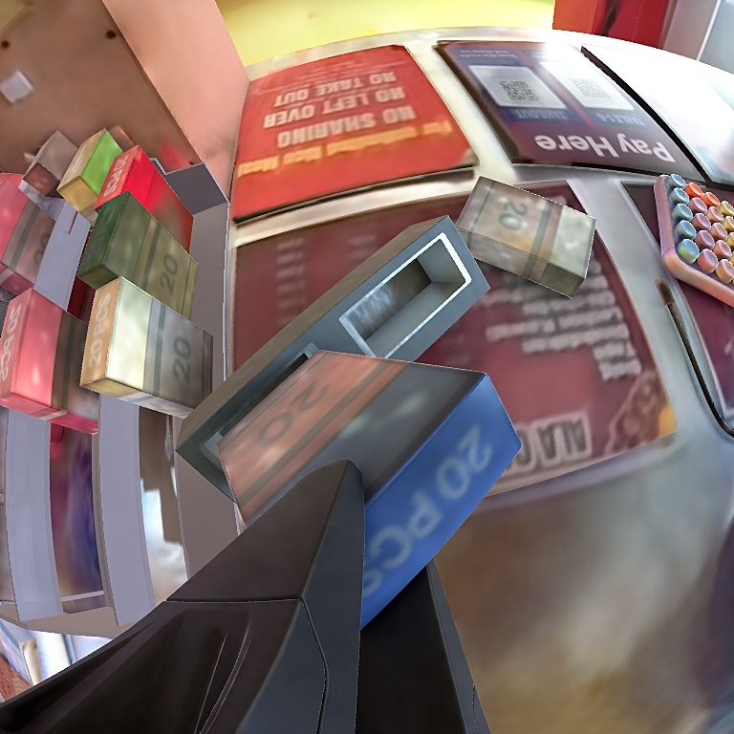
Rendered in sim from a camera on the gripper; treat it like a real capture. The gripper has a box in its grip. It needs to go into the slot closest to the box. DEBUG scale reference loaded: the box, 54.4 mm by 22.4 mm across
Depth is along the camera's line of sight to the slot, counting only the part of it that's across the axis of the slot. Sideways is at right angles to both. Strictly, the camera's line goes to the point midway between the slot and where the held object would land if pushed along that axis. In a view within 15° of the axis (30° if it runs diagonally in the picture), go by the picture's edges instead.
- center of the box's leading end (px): (285, 417)
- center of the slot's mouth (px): (274, 418)
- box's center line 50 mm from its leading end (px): (340, 458)
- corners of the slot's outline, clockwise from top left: (203, 444), (308, 349), (345, 393), (245, 483)
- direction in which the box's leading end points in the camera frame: [-0.48, -0.09, 0.87]
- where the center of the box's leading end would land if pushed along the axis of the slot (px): (283, 412)

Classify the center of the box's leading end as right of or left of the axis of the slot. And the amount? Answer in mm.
right, 4 mm

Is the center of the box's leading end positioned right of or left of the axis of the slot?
right

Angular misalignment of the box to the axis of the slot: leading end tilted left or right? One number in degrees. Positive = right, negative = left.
-8

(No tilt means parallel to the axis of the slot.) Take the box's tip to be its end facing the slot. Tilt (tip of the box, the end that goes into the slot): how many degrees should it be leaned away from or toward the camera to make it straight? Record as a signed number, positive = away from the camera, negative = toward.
-2°

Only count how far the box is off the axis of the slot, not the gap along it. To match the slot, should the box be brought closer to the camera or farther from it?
Farther

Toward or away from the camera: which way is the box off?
Toward the camera

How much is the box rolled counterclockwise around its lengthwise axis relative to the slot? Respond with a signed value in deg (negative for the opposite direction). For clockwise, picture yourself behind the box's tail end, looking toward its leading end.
-2
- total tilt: 8°
